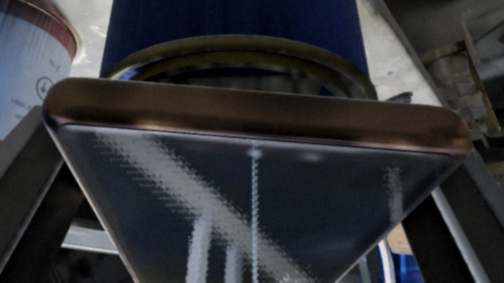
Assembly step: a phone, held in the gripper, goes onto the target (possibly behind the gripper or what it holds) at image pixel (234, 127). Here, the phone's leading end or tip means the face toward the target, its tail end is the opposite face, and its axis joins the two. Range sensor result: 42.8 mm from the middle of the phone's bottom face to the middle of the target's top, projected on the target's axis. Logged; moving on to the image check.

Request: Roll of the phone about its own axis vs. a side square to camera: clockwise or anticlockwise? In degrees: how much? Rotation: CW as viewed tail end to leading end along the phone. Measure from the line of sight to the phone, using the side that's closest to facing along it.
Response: clockwise, 2 deg

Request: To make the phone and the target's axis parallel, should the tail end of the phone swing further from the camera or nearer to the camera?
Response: further

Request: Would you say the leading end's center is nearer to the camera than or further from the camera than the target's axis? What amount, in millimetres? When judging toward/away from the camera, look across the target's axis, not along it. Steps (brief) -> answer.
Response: Leading end at (234, 237), target at (234, 127)
Gap along the axis ≈ 42.8 mm
Pushed straight on, it lands at (235, 125)
Its miss has a component of 1.7 px nearer to the camera
Scale that way ≈ 1.04 px/mm
Offset = 1.7 / 1.04 = 1.6 mm
So: nearer, 1.6 mm

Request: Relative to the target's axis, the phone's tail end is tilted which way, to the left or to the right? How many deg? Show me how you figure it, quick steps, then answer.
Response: Leading end at (234, 237)
10 mm back along its center line: (233, 267)
If it were straight, that would be at (234, 268)
The difference has a component of 1.7 px to the left
At about 2.99 px/mm, that's 1.7 / 2.99 = 0.6 mm
Its tail end leans asin(0.6 / 10) = 3° that way, so its leading end points to the right
So: left, 3 deg

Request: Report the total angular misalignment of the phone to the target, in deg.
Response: 11 deg

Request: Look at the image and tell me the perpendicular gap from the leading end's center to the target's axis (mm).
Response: 1.7 mm
